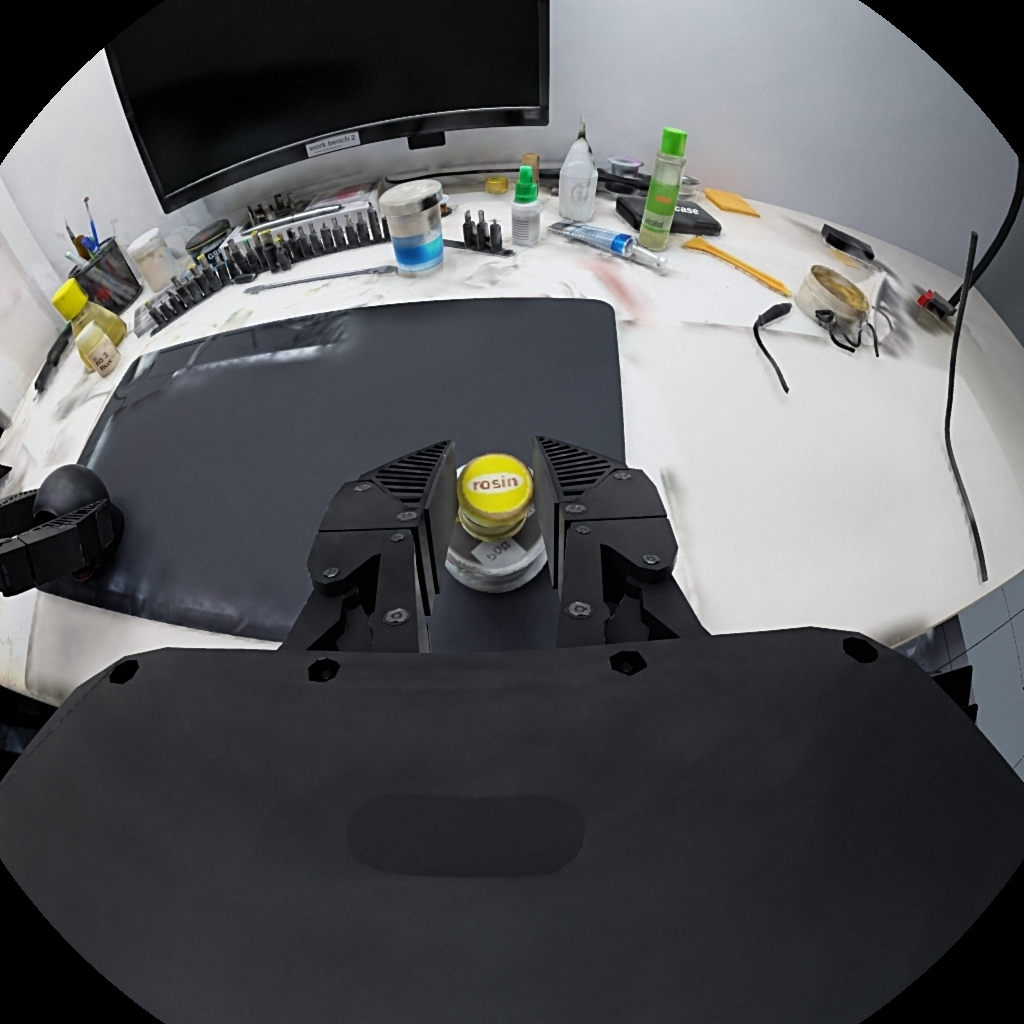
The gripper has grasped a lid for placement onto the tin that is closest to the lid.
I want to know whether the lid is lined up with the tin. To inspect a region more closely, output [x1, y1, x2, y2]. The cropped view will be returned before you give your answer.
[430, 420, 560, 550]
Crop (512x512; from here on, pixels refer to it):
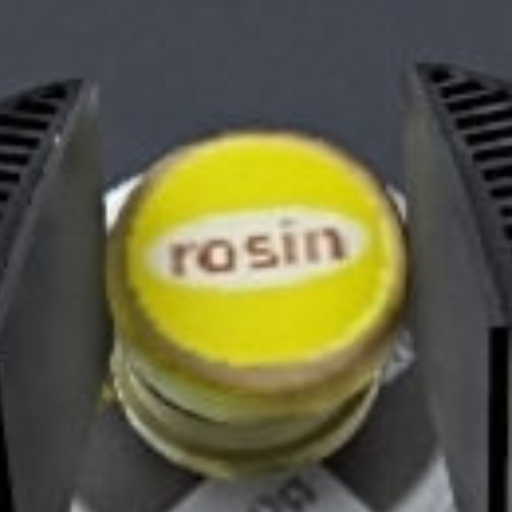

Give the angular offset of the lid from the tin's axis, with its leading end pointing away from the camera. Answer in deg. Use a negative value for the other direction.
0.6

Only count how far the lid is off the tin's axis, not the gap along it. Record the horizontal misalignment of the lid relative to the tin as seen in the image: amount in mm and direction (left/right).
2 mm right

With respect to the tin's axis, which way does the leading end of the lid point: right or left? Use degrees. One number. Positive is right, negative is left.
-1.1

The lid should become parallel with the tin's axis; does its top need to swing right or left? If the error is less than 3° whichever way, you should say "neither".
neither

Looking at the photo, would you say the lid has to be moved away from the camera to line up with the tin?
Yes

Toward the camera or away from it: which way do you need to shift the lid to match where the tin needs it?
Away

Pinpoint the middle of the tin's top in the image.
(241, 310)

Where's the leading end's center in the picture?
(259, 289)

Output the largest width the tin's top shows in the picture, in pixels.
253 px

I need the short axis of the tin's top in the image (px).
219 px

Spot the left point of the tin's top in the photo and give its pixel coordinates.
(115, 325)

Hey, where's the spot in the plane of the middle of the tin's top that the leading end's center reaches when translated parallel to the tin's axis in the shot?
(264, 330)

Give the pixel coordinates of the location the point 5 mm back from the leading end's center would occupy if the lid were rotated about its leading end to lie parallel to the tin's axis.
(257, 265)

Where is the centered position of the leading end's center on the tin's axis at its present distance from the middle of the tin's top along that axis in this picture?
(236, 269)

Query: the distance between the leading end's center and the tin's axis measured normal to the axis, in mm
3 mm
